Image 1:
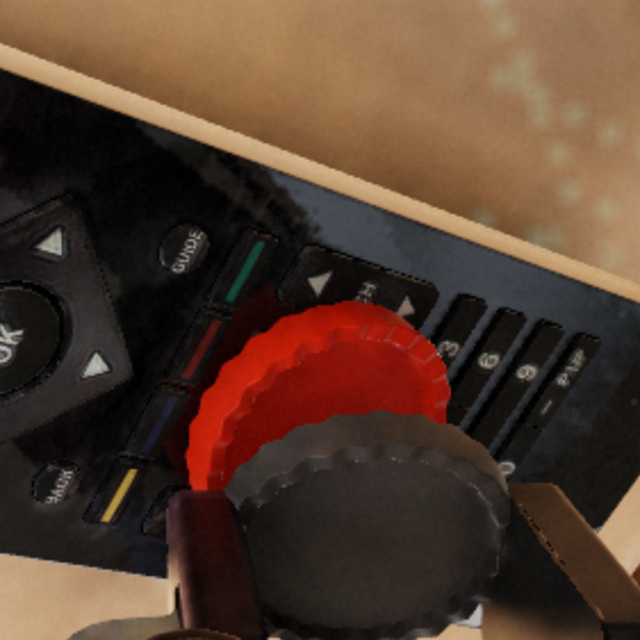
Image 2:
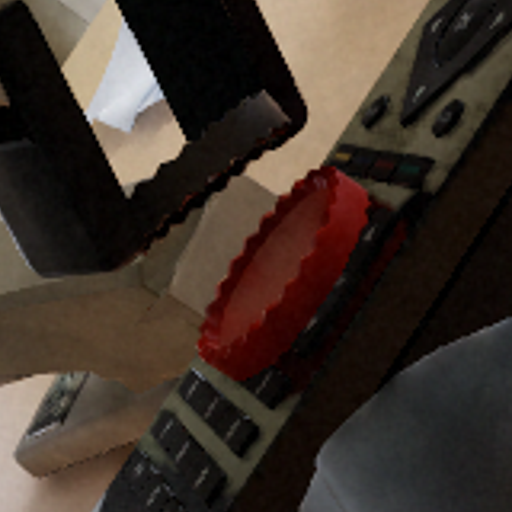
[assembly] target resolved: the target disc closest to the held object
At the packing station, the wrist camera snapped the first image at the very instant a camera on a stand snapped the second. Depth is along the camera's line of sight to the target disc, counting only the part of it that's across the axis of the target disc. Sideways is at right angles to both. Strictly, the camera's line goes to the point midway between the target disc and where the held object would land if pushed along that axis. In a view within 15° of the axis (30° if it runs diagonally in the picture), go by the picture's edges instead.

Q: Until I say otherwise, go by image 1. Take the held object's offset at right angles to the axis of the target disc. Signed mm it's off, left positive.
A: 3 mm

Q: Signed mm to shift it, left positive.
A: -3 mm

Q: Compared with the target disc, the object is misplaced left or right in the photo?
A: Left

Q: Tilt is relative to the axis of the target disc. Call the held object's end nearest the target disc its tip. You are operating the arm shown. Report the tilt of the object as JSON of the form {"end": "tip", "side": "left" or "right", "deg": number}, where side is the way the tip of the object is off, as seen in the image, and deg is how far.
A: {"end": "tip", "side": "right", "deg": 21}

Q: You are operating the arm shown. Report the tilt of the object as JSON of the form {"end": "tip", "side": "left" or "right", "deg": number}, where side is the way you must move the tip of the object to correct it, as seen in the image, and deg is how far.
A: {"end": "tip", "side": "left", "deg": 21}

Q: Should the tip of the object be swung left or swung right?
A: It should be swung left.
